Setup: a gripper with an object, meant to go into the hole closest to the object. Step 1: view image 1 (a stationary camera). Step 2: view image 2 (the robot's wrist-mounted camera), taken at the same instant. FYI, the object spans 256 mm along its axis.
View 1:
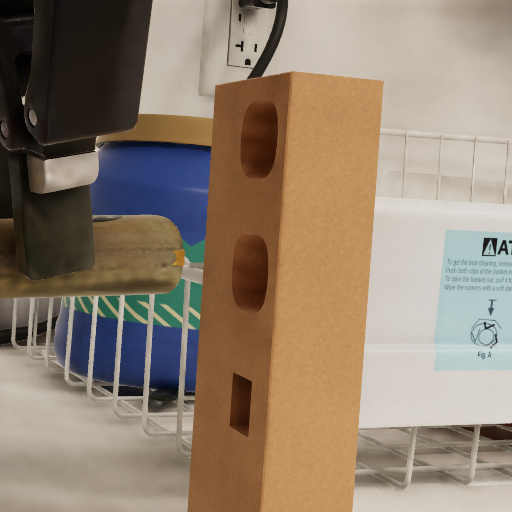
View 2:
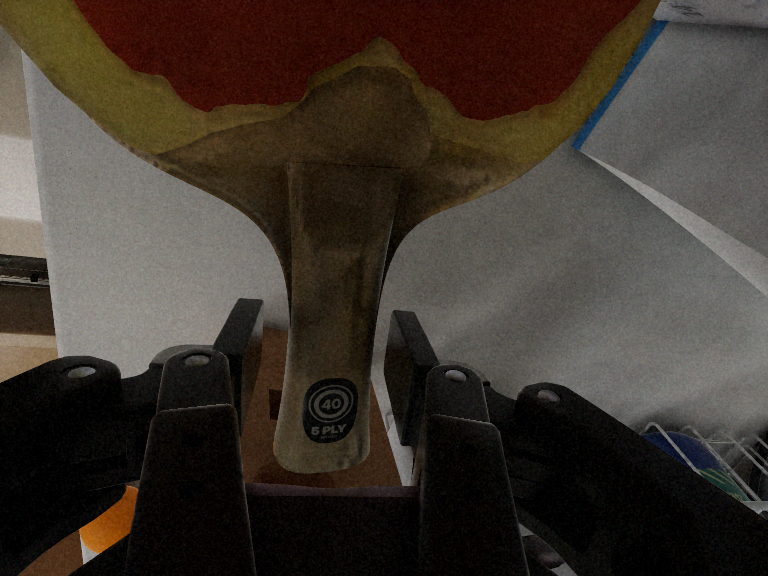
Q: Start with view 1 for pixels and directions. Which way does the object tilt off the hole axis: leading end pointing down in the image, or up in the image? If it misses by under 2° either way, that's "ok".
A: up

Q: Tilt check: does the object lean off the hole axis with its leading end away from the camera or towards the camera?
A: away

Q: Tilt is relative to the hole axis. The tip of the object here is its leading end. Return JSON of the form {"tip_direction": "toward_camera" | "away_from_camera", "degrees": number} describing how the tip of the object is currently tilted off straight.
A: {"tip_direction": "away_from_camera", "degrees": 15}

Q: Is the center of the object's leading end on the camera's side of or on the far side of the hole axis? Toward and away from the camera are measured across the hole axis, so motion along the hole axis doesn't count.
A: camera's side

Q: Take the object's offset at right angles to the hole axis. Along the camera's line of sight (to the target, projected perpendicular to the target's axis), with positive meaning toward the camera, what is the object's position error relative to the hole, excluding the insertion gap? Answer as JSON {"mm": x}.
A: {"mm": 2.5}

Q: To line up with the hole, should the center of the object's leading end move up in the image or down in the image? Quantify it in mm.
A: 4.9 mm down

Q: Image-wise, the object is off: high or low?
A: High

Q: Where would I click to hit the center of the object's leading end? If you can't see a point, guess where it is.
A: x=157, y=254

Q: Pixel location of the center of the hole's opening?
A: x=249, y=272

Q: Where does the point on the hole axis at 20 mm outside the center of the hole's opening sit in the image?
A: x=193, y=270

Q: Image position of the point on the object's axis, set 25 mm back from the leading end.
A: x=90, y=255

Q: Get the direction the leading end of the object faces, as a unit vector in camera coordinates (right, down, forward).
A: [0.81, -0.03, 0.59]

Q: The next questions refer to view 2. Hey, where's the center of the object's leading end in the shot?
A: x=321, y=445

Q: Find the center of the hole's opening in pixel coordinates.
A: x=296, y=491

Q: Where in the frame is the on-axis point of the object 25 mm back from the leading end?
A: x=328, y=392

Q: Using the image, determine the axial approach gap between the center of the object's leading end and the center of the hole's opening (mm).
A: 33.6

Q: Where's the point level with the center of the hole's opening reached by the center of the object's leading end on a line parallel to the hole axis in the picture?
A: x=291, y=502

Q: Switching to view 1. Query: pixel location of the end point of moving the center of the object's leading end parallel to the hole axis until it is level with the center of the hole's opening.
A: x=252, y=258
